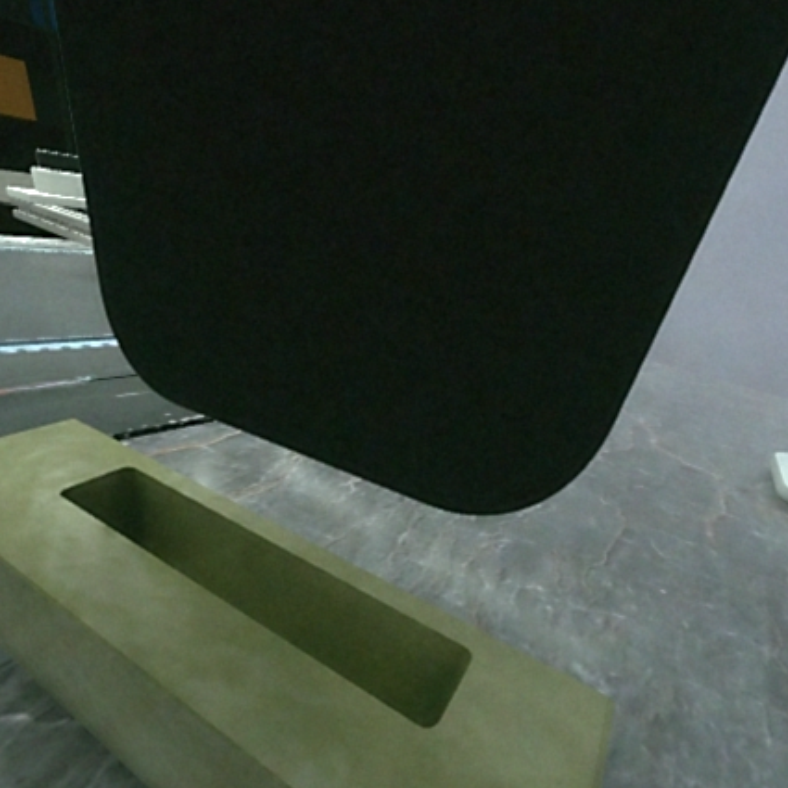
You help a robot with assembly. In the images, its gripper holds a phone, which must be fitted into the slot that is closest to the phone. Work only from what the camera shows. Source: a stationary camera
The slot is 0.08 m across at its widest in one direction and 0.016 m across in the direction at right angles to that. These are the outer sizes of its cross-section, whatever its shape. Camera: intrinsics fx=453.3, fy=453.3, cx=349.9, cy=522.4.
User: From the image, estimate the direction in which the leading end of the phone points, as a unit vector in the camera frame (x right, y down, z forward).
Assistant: [-0.12, 0.82, 0.55]

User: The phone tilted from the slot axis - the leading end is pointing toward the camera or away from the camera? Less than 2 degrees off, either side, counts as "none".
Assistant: none

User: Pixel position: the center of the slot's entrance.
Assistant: (239, 562)

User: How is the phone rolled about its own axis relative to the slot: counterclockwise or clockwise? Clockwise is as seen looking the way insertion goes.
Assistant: counterclockwise

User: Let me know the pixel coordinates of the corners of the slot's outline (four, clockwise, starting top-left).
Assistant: (54, 492), (129, 464), (476, 652), (432, 734)

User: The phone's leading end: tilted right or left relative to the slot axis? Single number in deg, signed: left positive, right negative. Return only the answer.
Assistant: -0.2

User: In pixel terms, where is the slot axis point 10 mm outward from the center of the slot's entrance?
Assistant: (238, 514)

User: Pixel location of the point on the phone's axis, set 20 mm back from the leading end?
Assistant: (318, 298)

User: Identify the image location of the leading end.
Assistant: (307, 441)

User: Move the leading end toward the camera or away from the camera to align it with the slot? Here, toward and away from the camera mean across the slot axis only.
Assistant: toward

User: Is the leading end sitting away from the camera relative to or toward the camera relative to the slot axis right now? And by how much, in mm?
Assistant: 3.8 mm away

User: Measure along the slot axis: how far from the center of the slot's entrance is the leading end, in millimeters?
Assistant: 21.5 mm

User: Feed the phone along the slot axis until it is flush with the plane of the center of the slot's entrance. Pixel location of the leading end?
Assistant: (298, 550)
